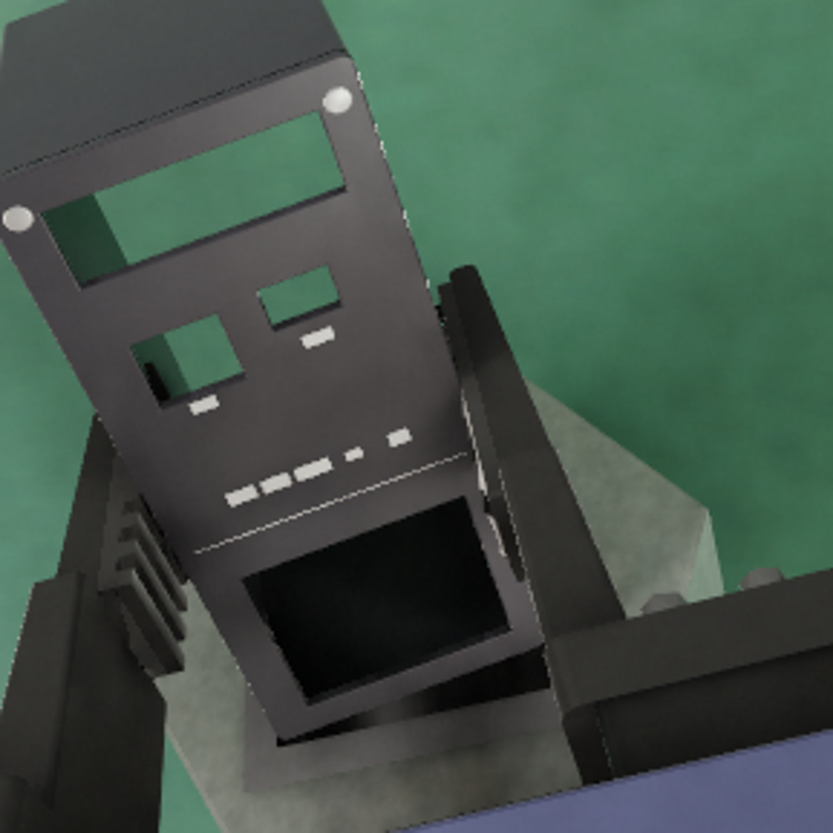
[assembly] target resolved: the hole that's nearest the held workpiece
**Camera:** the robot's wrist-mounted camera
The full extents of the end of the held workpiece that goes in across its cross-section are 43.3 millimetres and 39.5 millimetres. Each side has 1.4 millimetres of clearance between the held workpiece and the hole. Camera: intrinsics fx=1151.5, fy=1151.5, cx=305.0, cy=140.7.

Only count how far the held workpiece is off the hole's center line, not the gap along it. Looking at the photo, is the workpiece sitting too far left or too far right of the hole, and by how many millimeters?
Too far left, 3 mm
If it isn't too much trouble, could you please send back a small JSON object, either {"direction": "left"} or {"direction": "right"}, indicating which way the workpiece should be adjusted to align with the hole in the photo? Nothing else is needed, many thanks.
{"direction": "right"}
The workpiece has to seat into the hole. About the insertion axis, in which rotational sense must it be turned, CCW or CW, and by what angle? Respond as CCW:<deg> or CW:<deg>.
CW:8
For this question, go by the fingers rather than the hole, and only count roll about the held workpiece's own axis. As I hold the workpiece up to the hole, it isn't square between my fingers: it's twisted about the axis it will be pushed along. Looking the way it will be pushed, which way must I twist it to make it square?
Clockwise
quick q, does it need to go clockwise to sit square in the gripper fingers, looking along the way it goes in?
yes
